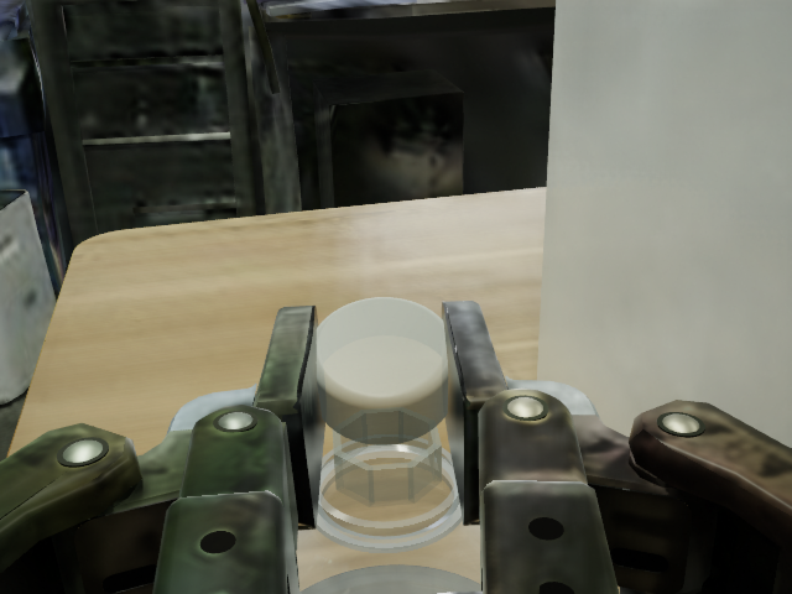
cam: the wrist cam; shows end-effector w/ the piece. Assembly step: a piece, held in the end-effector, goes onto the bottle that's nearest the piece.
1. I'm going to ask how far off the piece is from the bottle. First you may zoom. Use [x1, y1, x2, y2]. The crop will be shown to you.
[300, 320, 510, 530]
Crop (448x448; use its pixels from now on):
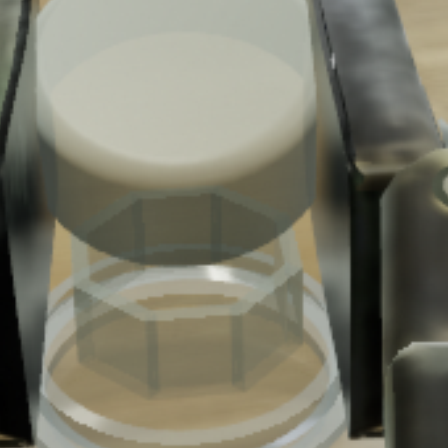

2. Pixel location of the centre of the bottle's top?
(184, 249)

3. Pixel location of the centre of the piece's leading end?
(180, 142)

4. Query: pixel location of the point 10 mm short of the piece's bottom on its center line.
(175, 62)

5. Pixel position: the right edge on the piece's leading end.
(330, 135)

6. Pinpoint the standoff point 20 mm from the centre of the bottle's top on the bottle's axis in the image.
(176, 35)

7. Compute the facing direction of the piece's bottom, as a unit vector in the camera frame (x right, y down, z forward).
[0.03, 0.72, 0.70]

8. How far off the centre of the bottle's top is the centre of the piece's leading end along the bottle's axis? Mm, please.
7 mm

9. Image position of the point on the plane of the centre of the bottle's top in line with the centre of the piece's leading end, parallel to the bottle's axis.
(182, 217)

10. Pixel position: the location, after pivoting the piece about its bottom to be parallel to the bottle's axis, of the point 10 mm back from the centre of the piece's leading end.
(176, 37)

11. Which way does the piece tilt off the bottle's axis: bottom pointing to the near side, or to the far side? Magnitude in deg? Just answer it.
Far side, 19°

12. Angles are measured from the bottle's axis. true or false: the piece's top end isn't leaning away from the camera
true

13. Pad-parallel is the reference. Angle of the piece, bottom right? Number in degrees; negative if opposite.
1

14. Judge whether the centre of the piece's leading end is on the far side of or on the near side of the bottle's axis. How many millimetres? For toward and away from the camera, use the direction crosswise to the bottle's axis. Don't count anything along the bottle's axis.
Far side, 5 mm

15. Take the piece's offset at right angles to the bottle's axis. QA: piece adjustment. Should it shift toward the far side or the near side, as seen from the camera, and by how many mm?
Near side, 5 mm

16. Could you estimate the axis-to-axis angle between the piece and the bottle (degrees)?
19°
